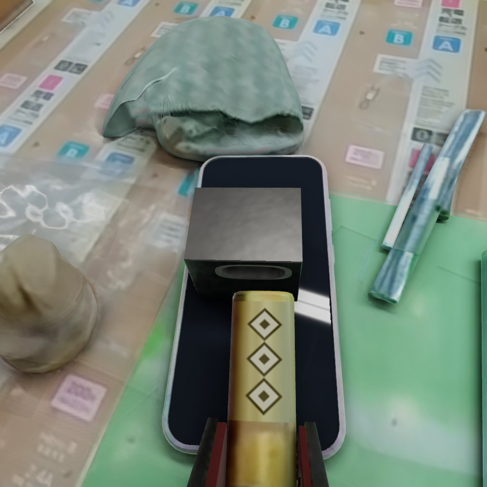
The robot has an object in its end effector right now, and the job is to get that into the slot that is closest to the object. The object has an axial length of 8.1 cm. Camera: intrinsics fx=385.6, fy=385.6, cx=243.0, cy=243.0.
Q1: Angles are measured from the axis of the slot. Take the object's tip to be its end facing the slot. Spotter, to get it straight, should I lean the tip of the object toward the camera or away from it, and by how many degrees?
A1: Away from the camera, 10°
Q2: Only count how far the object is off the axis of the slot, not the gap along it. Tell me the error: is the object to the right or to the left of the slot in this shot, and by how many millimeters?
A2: To the right, 4.5 millimeters
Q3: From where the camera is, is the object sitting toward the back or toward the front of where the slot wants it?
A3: front
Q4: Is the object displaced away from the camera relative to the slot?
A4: No
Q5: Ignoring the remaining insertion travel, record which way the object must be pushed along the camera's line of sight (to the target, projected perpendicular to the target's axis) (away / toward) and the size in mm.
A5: Away, 6.3 mm
